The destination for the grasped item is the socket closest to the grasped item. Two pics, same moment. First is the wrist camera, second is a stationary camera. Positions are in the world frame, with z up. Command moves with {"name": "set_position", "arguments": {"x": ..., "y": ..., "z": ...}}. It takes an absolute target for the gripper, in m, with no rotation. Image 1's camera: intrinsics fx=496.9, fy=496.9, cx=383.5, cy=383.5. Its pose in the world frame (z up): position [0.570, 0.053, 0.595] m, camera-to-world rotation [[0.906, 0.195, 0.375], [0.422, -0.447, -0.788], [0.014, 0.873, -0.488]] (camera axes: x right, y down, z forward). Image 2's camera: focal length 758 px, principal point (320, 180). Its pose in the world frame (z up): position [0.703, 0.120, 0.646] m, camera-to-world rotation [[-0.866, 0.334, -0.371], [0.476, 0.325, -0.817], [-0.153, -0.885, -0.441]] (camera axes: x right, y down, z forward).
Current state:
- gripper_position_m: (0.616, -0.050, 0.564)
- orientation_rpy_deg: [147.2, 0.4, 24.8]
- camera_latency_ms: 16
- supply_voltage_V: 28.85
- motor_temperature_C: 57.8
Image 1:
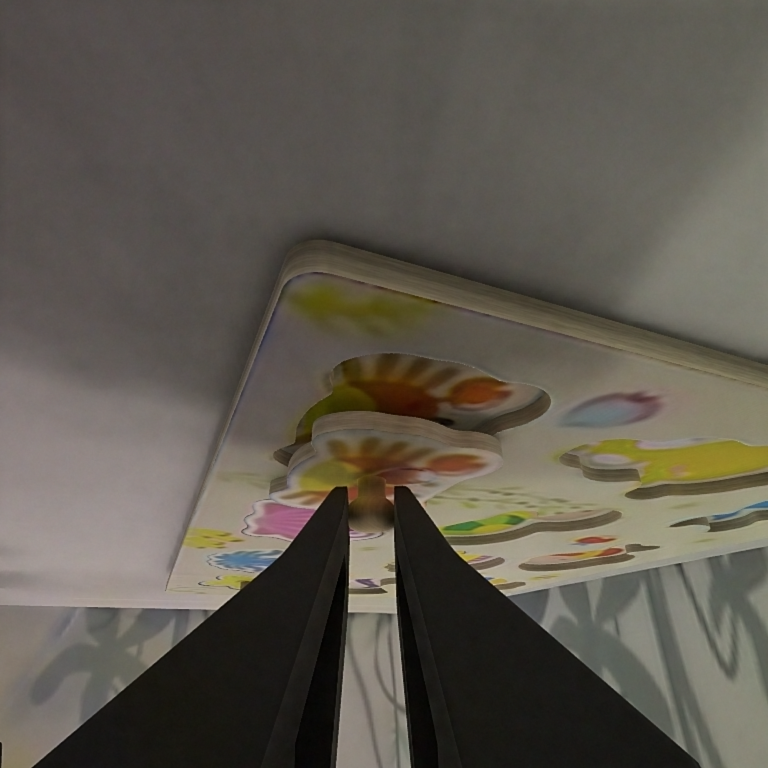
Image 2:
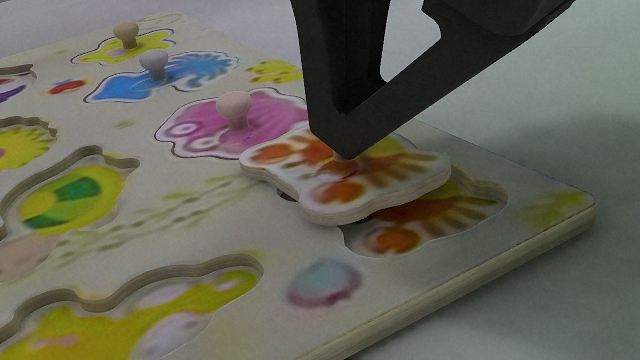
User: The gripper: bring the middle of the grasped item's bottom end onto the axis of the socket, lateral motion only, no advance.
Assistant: {"name": "set_position", "arguments": {"x": 0.613, "y": -0.032, "z": 0.564}}
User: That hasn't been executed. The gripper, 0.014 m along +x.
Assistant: {"name": "set_position", "arguments": {"x": 0.630, "y": -0.050, "z": 0.564}}
